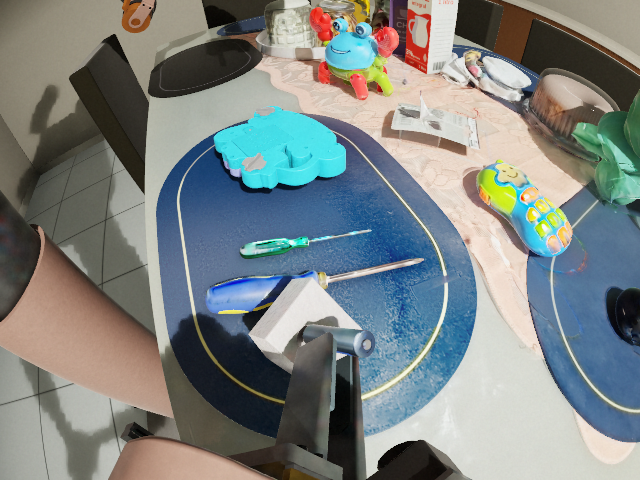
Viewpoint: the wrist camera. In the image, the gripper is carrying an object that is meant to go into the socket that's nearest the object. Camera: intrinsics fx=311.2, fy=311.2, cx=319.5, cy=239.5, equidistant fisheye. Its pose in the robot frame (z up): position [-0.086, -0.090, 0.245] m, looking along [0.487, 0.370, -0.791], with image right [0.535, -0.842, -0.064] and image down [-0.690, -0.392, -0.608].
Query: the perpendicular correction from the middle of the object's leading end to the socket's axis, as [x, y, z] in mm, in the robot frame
[-1.9, -0.8, -0.7]
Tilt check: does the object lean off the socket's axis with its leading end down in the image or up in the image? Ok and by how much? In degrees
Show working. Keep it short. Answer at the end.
Leading end at [312, 335]
50 mm back along its center line: [367, 344]
If it were straight, that would be at [366, 344]
The difference has a component of 0.4 px up in the image
At about 2.03 px/mm, that's 0.4 / 2.03 = 0.2 mm
Its rear end leans asin(0.2 / 50) = 0° that way
Final answer: 0°
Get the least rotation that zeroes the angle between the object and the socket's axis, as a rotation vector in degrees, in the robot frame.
[0, 0, 0]
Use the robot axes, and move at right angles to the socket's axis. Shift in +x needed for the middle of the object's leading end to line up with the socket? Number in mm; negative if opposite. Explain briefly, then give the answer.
Move down in the image ≈ 2.2 mm, along [-0.90, -0.32, -0.31]
Move away from the camera ≈ 0.1 mm, along [0.44, -0.64, -0.63]
x: 2.2 × -0.9 + 0.1 × 0.44 = -1.9 mm
Final answer: -1.9
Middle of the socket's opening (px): [309, 338]
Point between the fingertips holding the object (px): [328, 354]
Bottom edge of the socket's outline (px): [306, 351]
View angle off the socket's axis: 32°
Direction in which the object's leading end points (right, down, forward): [-0.55, 0.16, 0.82]
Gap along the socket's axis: 2.8 mm
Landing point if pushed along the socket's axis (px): [309, 335]
